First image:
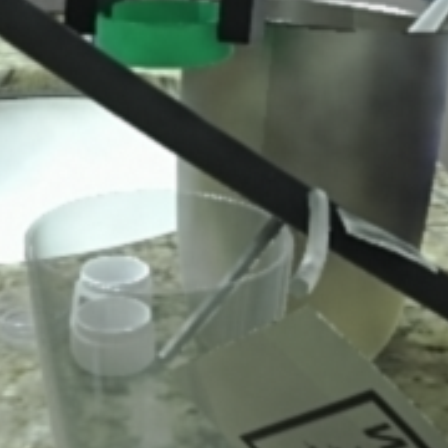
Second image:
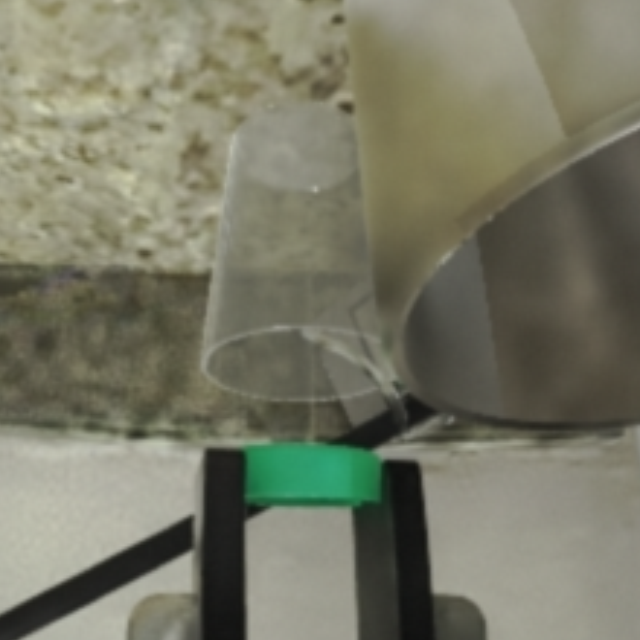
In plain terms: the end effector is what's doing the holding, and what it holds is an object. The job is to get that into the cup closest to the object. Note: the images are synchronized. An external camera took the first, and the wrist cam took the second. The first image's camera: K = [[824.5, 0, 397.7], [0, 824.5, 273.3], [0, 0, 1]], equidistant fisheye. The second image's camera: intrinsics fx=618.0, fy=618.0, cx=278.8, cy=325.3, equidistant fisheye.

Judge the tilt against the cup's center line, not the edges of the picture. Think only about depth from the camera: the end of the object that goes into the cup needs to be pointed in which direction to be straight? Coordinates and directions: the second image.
Away from the camera
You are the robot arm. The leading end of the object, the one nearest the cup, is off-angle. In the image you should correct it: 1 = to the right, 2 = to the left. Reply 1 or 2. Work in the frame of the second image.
2
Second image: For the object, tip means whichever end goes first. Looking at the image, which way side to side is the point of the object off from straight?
Right
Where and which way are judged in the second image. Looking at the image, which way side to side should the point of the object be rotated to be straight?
Left
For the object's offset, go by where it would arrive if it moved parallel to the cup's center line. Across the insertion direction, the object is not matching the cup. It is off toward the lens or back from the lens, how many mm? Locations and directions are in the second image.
Toward the lens, 31.0 mm.
